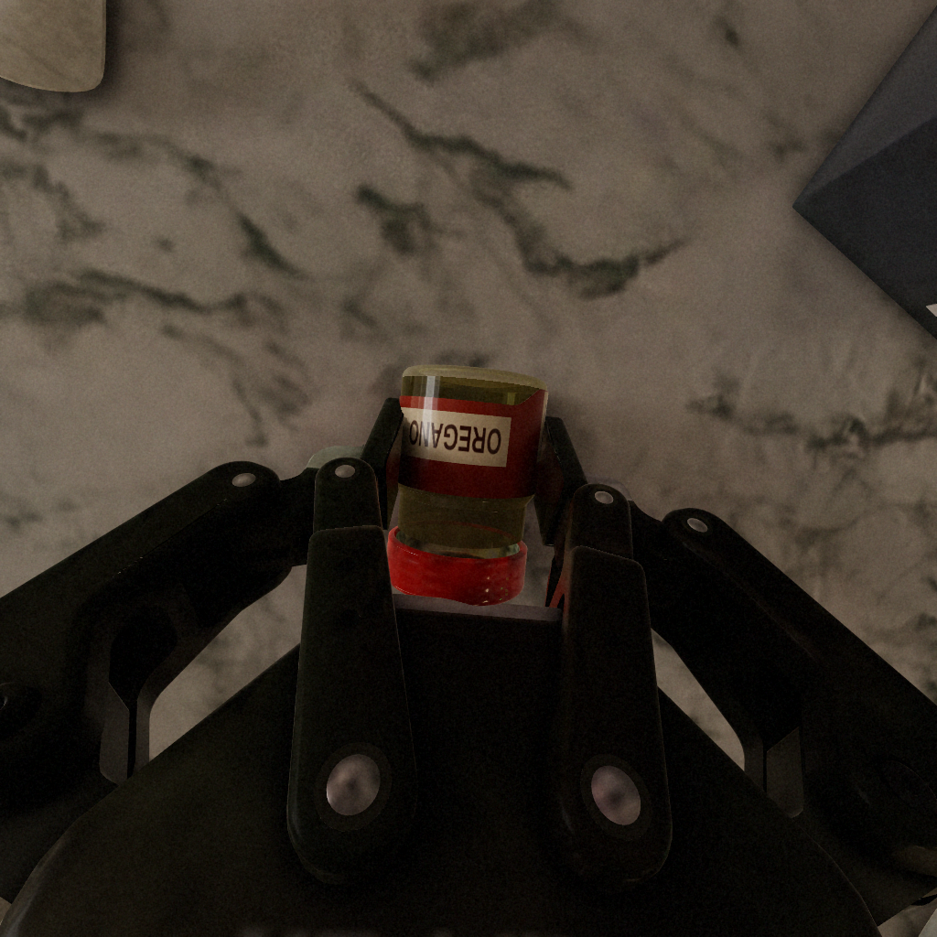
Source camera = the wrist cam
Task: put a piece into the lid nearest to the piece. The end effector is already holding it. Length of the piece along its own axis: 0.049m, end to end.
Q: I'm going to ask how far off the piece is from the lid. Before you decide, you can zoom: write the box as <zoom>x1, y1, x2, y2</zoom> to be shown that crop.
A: <zoom>320, 340, 580, 600</zoom>
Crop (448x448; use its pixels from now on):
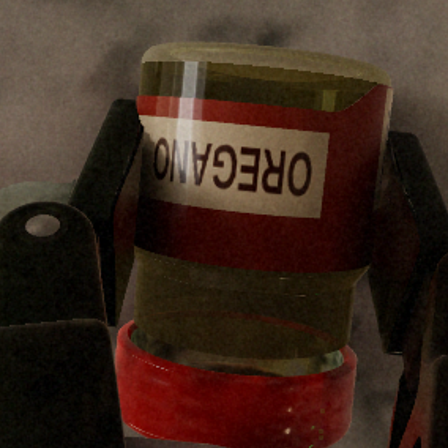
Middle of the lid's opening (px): (238, 339)
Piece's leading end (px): (242, 323)
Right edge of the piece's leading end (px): (349, 333)
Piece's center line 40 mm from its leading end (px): (262, 107)
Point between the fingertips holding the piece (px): (257, 156)
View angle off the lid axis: 74.1°
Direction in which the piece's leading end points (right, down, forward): [-0.09, 0.99, 0.13]
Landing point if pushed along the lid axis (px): (240, 336)

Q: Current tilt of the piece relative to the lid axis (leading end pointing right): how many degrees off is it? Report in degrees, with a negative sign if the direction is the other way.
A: +0.7

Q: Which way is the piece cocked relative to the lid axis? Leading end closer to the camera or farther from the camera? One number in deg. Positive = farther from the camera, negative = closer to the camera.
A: +1.5
